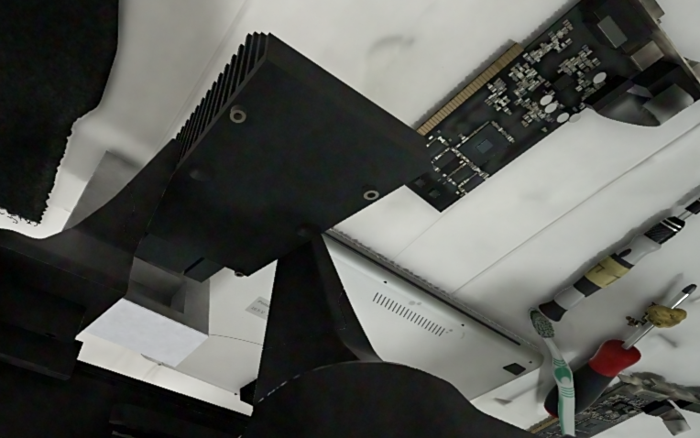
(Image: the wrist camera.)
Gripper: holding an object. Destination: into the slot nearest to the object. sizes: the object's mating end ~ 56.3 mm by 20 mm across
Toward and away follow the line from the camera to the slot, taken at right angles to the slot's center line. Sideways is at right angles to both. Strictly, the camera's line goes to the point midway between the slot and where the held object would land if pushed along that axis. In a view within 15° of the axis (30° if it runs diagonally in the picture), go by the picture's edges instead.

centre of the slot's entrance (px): x=138, y=275
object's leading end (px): x=161, y=248
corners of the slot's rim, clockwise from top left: x=94, y=237, x=186, y=281, x=183, y=314, x=81, y=268
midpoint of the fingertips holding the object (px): x=233, y=180
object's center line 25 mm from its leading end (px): x=180, y=229
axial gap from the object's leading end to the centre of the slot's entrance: 10.9 mm
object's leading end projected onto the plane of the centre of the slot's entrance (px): x=151, y=259
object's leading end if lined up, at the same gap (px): x=148, y=263

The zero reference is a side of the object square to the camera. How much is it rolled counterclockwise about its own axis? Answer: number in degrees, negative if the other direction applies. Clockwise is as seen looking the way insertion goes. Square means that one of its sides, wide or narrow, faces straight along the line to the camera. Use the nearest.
26

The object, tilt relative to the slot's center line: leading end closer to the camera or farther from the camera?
farther

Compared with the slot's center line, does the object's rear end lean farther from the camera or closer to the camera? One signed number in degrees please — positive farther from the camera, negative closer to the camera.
-17

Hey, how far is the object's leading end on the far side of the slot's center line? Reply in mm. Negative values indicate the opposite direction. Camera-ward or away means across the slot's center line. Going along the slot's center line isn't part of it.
15.9

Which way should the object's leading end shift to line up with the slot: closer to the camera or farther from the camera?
closer

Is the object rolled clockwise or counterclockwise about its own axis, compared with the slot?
counterclockwise

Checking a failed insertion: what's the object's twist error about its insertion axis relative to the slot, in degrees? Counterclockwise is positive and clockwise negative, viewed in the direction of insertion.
2°
